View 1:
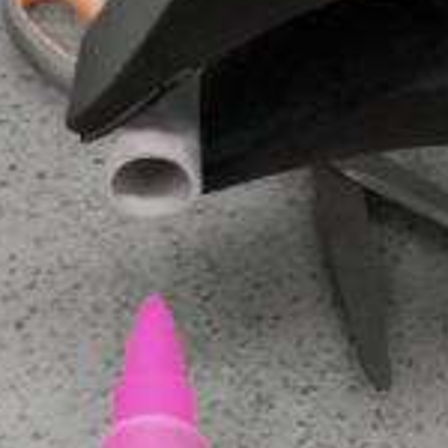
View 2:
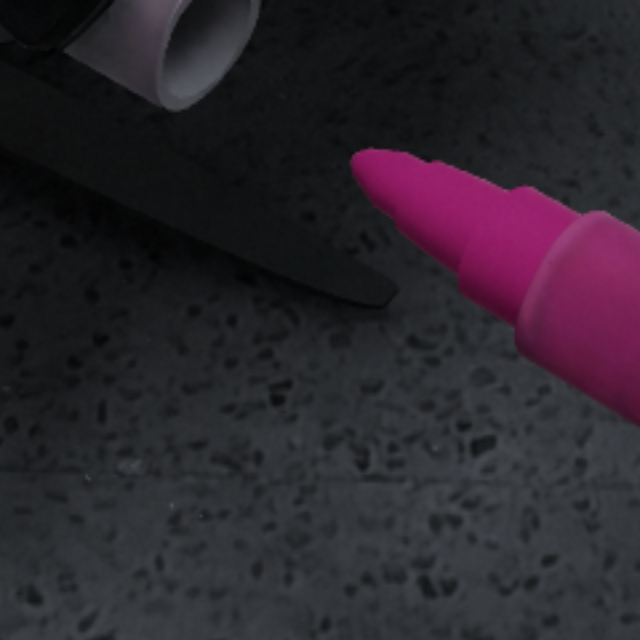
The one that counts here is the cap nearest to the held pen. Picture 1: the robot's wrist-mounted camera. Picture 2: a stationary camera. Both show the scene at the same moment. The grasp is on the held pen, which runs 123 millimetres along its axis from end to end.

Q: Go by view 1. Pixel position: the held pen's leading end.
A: (153,297)
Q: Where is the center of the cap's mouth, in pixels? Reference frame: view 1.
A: (151,185)
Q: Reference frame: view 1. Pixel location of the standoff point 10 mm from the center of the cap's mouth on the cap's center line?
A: (151,234)
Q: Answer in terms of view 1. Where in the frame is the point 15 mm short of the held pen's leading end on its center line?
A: (153,381)
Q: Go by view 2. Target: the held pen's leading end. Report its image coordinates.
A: (354,158)
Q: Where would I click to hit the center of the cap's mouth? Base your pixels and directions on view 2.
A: (207,36)
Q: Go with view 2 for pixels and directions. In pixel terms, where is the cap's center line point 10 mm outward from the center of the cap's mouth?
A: (287,82)
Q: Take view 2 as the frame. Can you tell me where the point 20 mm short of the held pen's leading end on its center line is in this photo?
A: (523,257)
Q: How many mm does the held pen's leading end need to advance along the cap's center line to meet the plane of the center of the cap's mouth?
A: 18 mm
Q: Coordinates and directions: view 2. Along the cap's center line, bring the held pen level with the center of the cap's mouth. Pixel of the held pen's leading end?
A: (210,76)
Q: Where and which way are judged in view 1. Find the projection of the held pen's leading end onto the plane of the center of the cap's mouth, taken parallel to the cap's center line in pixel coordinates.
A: (154,208)
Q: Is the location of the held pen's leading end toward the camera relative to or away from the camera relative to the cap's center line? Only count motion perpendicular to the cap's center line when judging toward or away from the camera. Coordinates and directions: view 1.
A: away
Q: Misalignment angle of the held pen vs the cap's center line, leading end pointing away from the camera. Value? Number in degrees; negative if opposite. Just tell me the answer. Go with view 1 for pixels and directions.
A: -0.8
